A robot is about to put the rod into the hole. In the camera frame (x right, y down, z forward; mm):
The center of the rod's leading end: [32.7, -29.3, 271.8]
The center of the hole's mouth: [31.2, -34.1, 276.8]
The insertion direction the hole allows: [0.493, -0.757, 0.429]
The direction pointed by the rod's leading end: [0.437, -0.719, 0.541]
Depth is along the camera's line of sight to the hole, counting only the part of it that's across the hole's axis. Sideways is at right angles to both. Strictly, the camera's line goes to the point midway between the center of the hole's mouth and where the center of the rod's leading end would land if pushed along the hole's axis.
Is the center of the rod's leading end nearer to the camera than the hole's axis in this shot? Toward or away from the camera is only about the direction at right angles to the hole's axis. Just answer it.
yes

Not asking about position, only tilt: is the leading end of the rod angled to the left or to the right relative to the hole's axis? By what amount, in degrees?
left, 2°

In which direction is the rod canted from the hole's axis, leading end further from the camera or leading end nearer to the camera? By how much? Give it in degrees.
further, 7°

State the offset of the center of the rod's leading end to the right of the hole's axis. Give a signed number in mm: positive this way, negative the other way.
+4
